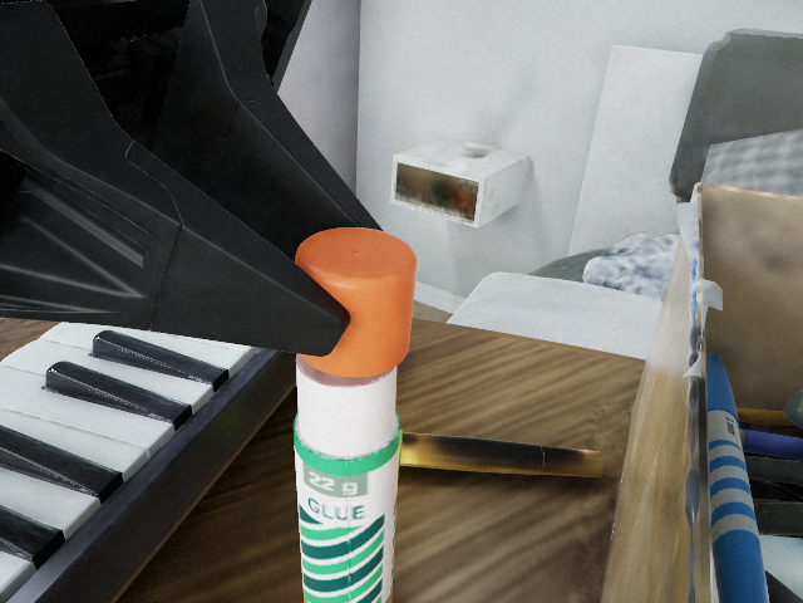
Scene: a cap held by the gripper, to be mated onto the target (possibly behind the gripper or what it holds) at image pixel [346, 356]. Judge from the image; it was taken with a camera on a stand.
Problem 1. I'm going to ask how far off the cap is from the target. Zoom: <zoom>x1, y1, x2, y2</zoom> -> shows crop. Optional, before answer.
<zoom>220, 200, 450, 430</zoom>
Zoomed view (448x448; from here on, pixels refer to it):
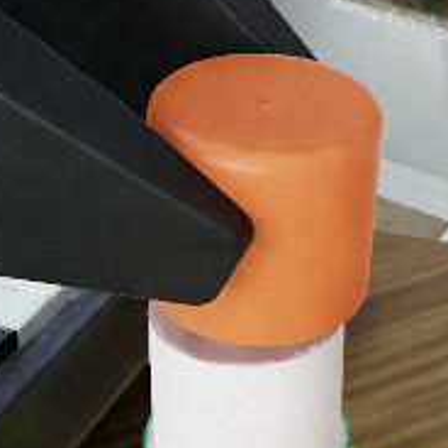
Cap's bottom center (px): [258, 277]
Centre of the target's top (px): [247, 306]
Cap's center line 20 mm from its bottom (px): [265, 126]
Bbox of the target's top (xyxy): [147, 253, 344, 366]
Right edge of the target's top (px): [345, 305]
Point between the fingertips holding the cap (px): [285, 206]
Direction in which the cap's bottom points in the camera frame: [-0.08, 0.85, 0.52]
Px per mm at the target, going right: 8.6
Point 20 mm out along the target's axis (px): [246, 153]
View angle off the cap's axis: 54°
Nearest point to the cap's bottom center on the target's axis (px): [247, 287]
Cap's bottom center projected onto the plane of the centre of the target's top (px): [258, 295]
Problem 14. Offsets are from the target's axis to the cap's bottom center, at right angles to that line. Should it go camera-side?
Yes.
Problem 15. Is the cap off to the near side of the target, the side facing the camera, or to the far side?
far
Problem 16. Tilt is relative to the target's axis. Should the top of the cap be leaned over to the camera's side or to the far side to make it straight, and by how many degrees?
To the far side, 2 degrees.
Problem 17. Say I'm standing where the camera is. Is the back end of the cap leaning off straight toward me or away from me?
Toward
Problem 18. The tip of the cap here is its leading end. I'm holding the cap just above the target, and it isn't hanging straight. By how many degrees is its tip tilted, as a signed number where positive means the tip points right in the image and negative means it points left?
-2°
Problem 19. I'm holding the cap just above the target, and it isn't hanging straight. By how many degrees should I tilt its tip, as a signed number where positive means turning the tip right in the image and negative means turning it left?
2°
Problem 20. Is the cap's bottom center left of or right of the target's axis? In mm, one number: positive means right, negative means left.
1.3
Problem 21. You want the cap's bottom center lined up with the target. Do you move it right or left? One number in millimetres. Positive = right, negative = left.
-1.3
